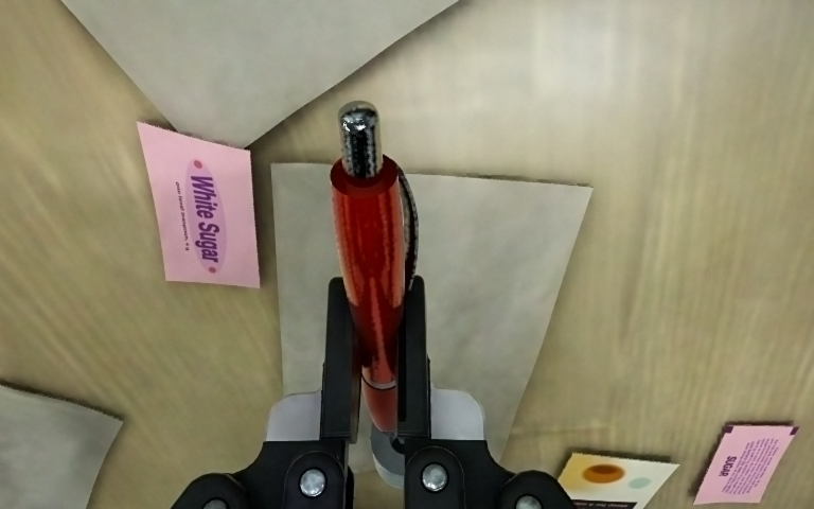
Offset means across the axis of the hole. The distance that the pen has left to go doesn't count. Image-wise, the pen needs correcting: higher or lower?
Higher

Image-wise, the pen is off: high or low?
Low

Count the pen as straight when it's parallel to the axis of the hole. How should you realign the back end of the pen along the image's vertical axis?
Tilt it down

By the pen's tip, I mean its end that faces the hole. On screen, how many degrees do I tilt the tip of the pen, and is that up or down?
6°, up

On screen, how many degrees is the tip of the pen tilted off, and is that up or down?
6°, down

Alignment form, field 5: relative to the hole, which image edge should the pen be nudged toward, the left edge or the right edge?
Right edge

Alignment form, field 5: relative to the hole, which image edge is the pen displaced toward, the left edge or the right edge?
Left edge

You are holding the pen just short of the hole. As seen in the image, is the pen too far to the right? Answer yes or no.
No
